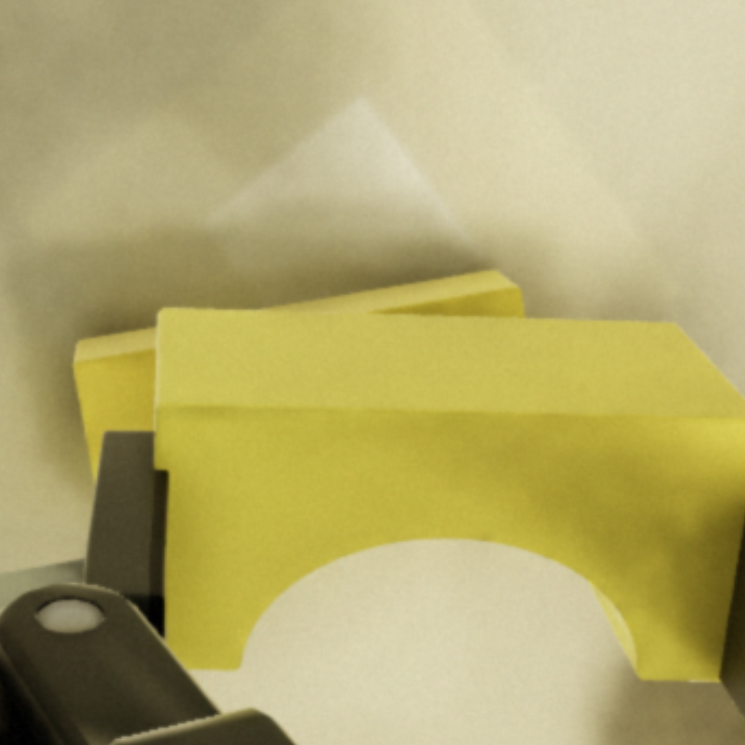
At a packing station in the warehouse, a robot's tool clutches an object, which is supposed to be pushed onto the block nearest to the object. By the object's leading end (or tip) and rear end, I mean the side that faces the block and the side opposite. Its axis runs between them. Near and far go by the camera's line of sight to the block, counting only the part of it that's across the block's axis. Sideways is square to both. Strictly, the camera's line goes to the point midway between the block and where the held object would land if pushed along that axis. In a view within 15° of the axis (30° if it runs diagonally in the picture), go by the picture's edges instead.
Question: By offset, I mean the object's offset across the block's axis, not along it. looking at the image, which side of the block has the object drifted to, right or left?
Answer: right
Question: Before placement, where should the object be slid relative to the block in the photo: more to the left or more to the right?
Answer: It should be slid more to the left.
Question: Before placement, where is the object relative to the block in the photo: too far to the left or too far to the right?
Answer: It's too far to the right.
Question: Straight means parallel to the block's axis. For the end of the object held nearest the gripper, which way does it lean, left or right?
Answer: left
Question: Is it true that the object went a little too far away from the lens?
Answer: No
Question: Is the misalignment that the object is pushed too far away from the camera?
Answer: No
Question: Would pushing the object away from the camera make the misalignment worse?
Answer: No
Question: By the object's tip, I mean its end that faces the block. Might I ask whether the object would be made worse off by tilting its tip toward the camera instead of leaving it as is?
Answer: Yes
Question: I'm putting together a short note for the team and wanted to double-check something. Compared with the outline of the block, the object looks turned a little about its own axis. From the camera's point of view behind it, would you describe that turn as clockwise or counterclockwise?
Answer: Clockwise
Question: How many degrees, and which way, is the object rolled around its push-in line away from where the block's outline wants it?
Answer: 11° clockwise.
